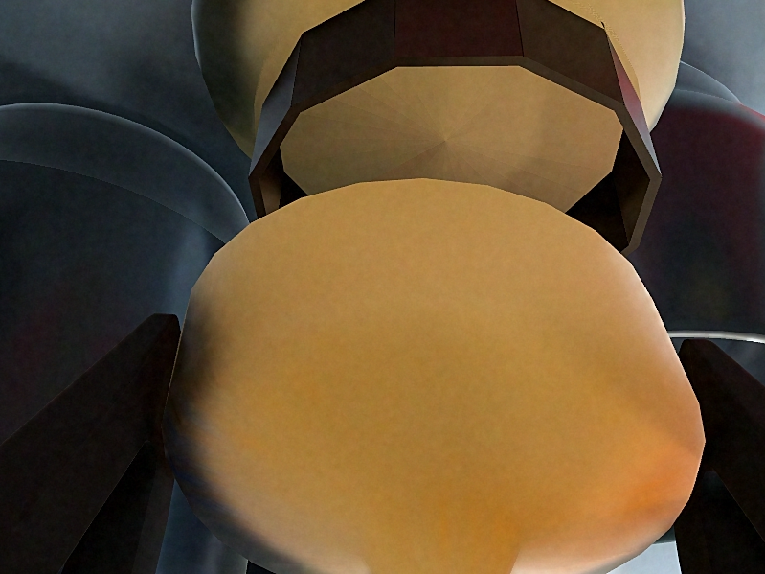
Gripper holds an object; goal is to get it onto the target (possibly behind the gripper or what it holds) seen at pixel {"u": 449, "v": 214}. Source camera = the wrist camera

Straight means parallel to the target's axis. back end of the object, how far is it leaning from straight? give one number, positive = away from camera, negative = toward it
-9°
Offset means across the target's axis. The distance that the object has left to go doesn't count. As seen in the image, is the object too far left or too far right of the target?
Too far left
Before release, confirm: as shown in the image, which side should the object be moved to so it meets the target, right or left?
Right
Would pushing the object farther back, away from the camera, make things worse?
Yes
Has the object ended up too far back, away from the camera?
Yes
